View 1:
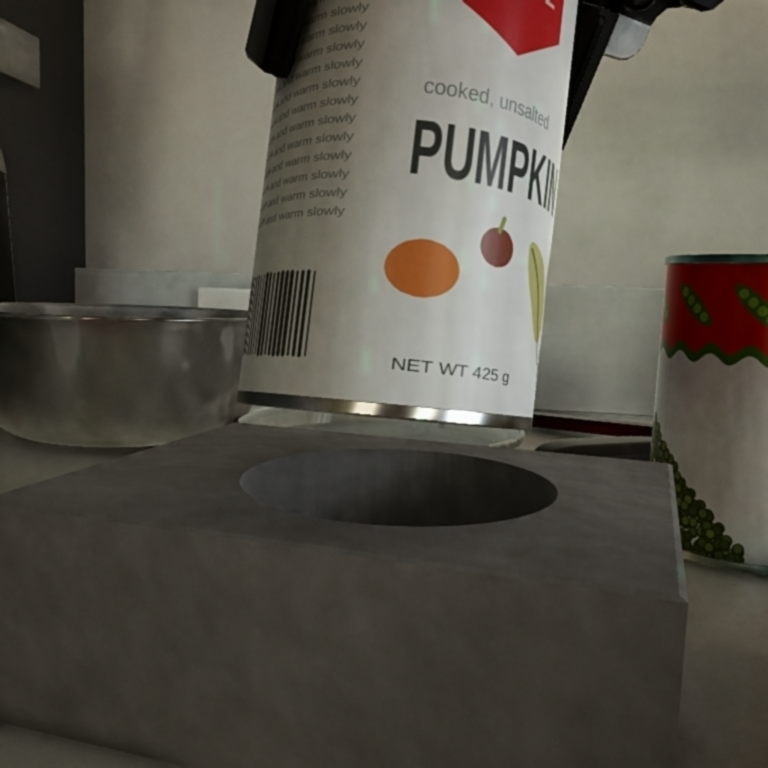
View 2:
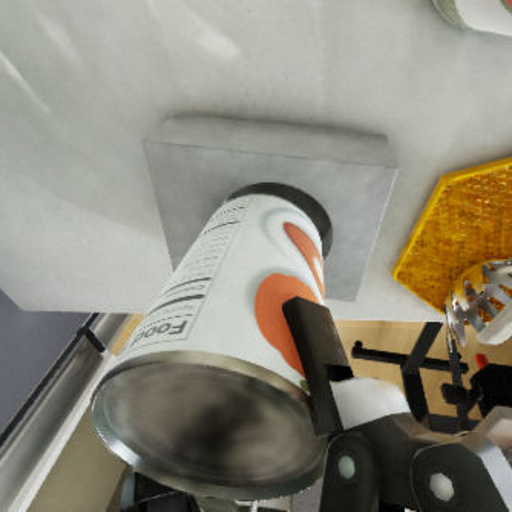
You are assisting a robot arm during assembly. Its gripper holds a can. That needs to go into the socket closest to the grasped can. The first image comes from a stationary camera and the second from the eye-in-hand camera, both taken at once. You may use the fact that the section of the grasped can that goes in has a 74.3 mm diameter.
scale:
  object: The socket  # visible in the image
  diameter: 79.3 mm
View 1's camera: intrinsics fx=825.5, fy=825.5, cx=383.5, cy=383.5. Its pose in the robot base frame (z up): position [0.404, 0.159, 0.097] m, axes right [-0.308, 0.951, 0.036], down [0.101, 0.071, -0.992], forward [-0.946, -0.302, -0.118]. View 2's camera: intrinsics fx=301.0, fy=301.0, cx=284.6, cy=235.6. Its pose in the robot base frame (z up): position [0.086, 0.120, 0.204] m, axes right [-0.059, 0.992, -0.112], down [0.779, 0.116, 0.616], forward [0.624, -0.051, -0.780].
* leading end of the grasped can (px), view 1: [383, 418]
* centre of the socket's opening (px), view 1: [398, 480]
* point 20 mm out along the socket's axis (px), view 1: [401, 401]
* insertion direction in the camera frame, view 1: [-0.04, 0.99, 0.12]
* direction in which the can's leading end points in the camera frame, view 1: [-0.11, 0.99, -0.03]
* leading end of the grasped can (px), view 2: [262, 248]
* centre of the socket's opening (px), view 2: [273, 235]
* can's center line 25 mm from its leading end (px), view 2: [256, 272]
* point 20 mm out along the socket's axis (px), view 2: [269, 256]
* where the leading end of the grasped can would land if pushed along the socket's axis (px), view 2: [266, 234]
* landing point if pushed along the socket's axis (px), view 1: [381, 477]

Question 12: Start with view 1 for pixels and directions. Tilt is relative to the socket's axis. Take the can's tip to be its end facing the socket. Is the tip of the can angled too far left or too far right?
Too far left

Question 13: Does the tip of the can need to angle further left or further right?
Further right

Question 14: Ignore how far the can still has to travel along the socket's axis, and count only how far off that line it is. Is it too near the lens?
No

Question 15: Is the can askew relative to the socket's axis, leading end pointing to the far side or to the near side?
near side

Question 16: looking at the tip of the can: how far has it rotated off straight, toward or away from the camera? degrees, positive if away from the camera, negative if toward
-8.8°

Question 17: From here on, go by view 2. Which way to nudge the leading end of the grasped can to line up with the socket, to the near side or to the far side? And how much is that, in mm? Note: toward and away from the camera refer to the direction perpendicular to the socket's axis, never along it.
0 mm
